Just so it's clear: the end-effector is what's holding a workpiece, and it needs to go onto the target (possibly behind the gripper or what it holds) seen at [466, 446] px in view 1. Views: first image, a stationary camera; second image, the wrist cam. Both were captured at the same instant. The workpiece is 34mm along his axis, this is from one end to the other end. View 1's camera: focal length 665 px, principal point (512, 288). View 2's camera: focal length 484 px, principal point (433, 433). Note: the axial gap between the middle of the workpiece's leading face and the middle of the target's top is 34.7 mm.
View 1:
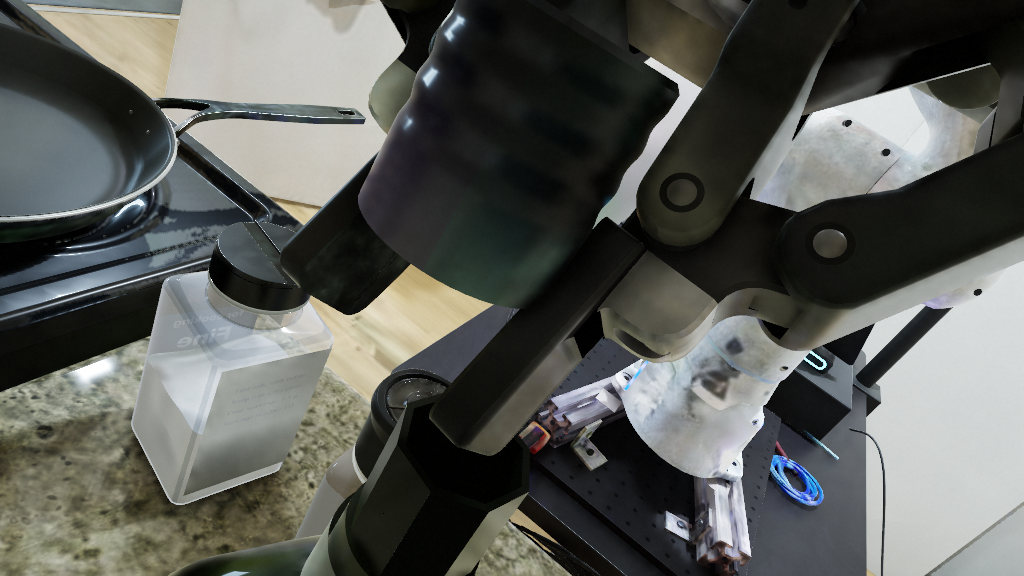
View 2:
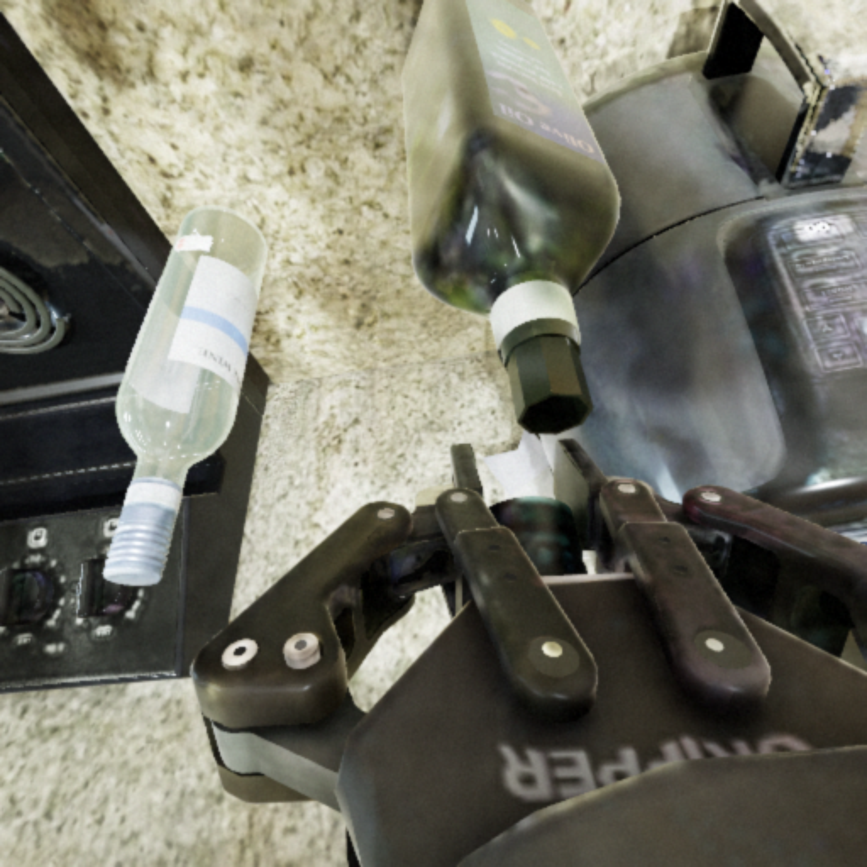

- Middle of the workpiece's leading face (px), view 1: (457, 242)
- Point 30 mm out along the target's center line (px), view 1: (545, 318)
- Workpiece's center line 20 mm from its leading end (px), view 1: (526, 121)
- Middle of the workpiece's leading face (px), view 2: (523, 522)
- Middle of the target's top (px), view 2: (554, 415)
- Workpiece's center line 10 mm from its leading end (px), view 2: (528, 551)
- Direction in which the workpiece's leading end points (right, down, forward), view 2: [-0.04, -0.76, 0.65]
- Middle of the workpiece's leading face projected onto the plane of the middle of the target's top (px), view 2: (508, 430)
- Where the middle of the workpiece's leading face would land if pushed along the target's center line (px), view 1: (378, 402)
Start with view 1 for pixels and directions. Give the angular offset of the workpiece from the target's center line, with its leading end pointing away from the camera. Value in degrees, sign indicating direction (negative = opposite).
-7.7
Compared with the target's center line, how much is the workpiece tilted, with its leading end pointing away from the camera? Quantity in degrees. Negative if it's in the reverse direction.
-7.7
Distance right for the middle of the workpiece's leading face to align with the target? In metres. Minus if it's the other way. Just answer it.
+0.0170
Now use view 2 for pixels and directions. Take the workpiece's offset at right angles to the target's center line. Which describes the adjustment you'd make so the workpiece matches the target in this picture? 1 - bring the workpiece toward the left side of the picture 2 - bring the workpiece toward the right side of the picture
2
